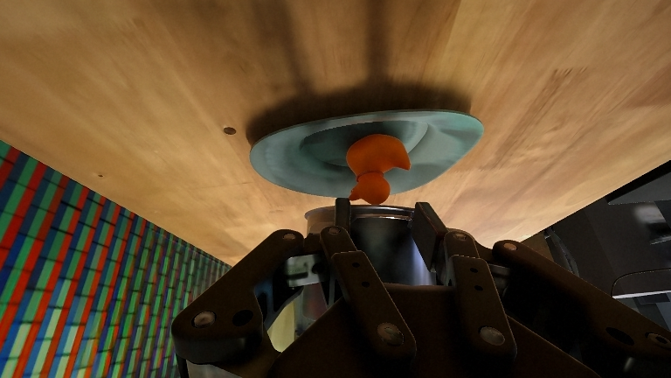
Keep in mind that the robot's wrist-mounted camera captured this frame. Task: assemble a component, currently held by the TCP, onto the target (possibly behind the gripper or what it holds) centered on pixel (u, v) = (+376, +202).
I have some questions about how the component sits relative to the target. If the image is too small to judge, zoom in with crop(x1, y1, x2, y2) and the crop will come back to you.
crop(290, 130, 520, 360)
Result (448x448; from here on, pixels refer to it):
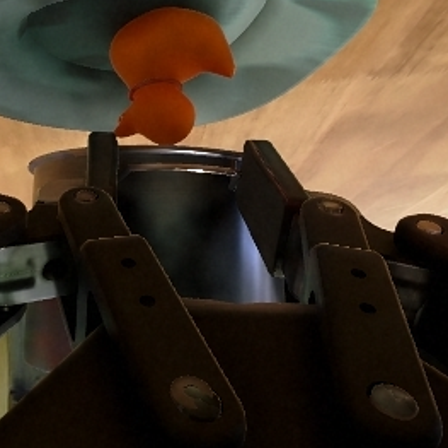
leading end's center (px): [154, 171]
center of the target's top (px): [169, 140]
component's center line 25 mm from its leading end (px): [153, 238]
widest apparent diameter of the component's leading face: 258 px
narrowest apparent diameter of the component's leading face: 47 px
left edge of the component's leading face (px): [30, 169]
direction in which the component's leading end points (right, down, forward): [0.04, -0.96, 0.27]
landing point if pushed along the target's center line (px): [150, 144]
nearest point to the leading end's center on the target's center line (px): [173, 167]
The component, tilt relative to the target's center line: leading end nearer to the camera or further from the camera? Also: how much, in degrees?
nearer, 9°
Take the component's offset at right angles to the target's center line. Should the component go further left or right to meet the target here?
right
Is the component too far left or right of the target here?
left
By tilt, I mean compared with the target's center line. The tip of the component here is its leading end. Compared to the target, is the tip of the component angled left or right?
Right.
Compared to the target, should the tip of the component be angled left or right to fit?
Left.
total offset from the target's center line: 7.5 mm
